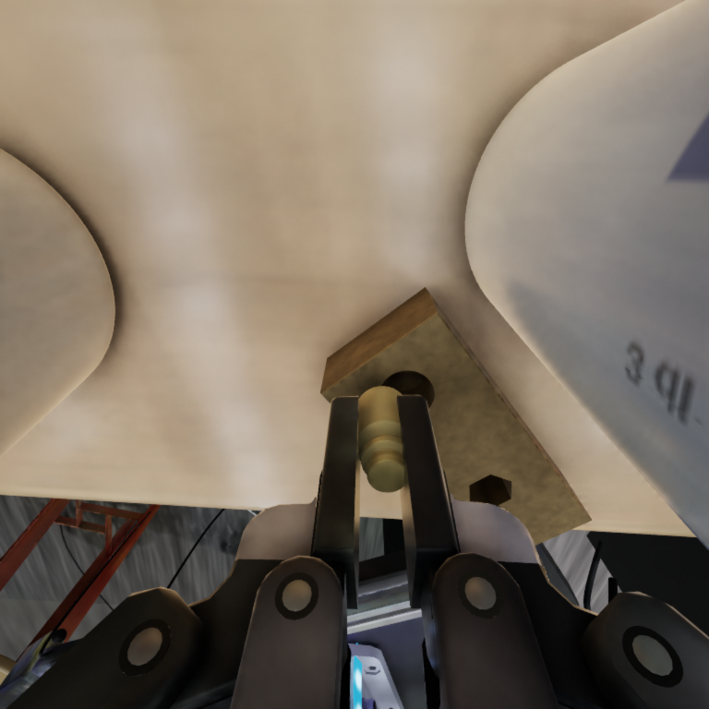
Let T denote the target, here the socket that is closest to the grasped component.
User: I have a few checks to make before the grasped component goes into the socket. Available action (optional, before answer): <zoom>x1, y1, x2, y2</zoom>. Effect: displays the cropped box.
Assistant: <zoom>280, 350, 470, 540</zoom>
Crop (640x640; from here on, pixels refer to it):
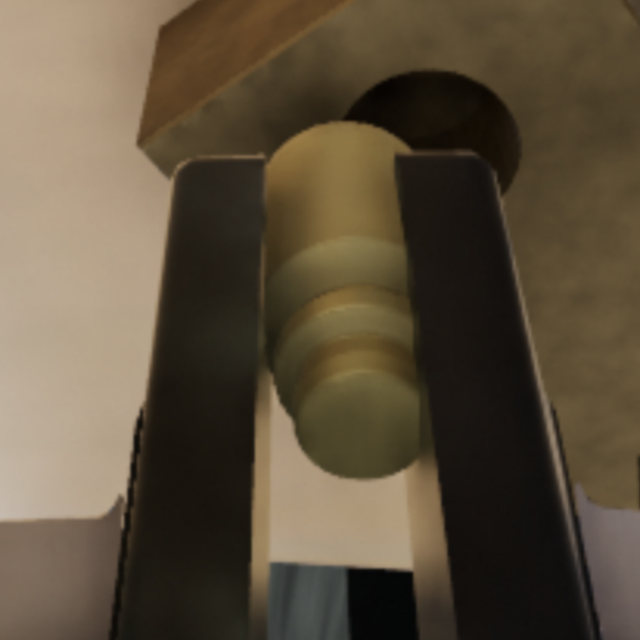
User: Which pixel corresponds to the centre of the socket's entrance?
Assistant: (428, 152)
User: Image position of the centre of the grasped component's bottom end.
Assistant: (344, 193)
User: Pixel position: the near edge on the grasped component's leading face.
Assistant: (333, 117)
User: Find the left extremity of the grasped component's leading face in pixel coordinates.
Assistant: (257, 203)
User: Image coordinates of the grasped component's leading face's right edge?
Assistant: (432, 183)
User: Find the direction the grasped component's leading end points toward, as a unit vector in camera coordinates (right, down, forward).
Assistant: [0.03, -0.41, 0.91]
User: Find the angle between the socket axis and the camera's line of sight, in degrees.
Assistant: 33°
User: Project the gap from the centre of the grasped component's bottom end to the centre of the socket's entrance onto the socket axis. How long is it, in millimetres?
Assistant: 8.2 mm
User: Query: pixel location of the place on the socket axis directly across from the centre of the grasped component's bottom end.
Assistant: (438, 209)
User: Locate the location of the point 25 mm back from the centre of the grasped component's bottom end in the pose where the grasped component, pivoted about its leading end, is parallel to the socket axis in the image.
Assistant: (361, 432)
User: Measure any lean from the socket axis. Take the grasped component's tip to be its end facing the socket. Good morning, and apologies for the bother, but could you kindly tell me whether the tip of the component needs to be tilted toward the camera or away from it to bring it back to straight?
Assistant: Toward
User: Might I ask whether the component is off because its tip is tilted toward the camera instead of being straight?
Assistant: No
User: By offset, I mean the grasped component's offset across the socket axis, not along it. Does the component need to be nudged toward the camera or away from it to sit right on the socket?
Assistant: Away from it
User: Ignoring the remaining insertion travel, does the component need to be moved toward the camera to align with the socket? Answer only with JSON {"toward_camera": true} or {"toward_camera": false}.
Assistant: {"toward_camera": false}
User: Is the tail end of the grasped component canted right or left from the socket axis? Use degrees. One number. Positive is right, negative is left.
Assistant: 0
